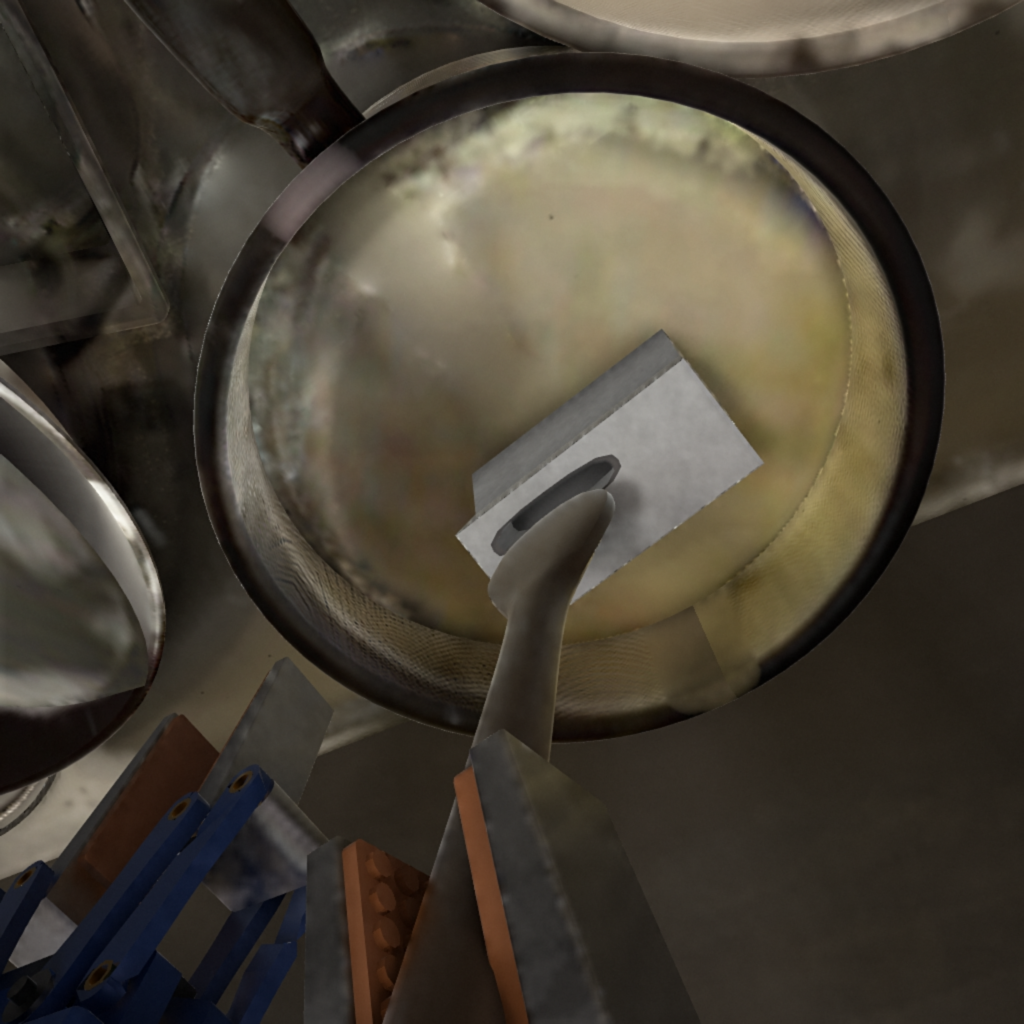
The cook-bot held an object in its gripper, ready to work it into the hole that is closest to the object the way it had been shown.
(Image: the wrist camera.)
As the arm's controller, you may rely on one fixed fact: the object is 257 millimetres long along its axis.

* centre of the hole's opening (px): (554, 506)
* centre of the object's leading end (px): (556, 516)
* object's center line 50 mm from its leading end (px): (544, 570)

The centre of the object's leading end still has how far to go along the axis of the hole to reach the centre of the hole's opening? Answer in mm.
Can't tell exactly when looking along the axis: probably 0 to 20 mm. A look from the side would settle it.
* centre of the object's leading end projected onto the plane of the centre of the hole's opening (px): (558, 513)

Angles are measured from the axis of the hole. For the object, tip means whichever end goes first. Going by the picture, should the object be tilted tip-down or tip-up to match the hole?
tip-down

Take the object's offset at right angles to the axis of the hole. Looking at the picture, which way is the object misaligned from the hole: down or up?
Down

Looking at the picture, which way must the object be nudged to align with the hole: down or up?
Up

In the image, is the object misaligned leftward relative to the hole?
No

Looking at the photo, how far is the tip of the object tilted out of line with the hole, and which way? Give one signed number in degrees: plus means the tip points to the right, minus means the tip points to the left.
-2°

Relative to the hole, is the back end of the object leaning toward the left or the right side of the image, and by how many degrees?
Toward the right side, 2 degrees
